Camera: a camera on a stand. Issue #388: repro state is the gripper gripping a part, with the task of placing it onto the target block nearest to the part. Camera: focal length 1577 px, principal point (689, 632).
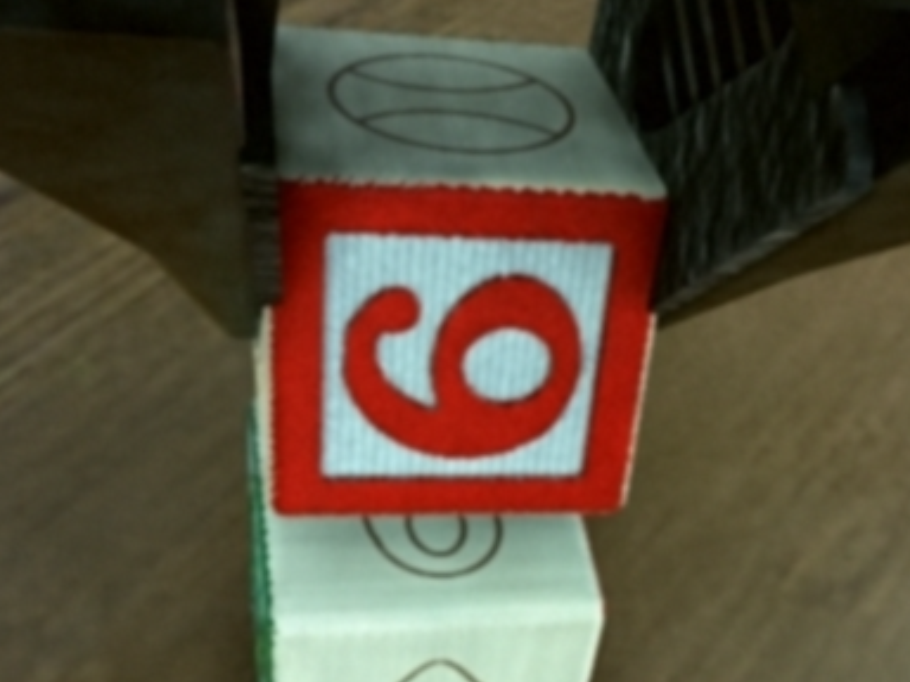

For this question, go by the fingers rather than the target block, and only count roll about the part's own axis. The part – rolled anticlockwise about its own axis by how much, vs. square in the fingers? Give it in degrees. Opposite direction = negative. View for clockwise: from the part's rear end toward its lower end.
-0.2
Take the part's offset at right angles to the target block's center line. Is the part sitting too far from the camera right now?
Yes
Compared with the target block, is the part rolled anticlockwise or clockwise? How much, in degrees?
Clockwise, 1.1°
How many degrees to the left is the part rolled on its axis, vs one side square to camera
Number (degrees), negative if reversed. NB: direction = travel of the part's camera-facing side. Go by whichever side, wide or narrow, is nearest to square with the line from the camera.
-8.9
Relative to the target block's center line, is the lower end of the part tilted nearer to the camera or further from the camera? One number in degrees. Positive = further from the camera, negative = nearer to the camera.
-10.3
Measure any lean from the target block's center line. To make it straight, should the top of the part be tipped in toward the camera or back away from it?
It should be tipped 10.3 degrees in toward the camera.
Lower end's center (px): (430, 425)
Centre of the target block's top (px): (423, 495)
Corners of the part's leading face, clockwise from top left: (252, 337), (563, 343), (626, 521), (266, 525)
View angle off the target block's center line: 44.6°
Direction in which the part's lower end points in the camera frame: [-0.16, 0.77, 0.62]
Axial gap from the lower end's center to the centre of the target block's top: 7.4 mm
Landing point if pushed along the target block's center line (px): (424, 482)
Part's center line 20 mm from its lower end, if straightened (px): (448, 244)
